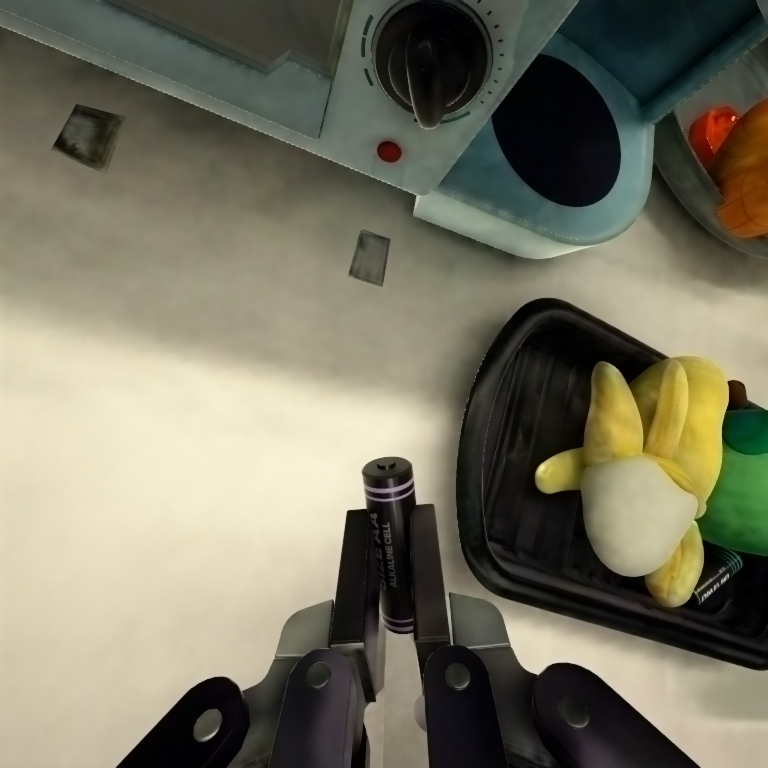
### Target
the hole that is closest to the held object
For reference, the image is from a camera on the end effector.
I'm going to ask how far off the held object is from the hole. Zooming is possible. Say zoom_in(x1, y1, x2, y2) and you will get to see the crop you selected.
zoom_in(240, 408, 600, 768)
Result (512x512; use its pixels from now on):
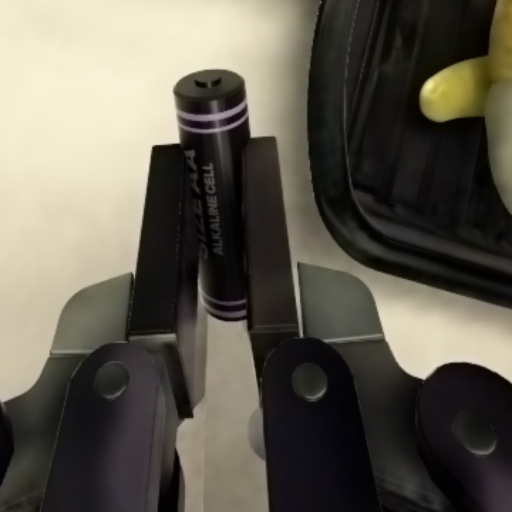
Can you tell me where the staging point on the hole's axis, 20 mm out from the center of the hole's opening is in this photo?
x=276, y=350
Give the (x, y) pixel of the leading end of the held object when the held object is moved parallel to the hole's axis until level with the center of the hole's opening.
x=243, y=434
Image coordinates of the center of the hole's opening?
x=281, y=431
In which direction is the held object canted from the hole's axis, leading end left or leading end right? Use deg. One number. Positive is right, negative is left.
3
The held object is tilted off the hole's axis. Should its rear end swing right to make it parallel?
yes
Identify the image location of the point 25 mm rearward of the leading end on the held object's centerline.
x=221, y=192
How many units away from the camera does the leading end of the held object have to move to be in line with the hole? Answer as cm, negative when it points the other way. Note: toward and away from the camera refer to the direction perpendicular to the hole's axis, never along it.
0.1
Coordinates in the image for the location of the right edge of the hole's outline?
x=315, y=431
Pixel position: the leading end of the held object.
x=234, y=296
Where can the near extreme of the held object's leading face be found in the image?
x=234, y=324
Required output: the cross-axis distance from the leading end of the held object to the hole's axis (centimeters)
0.8
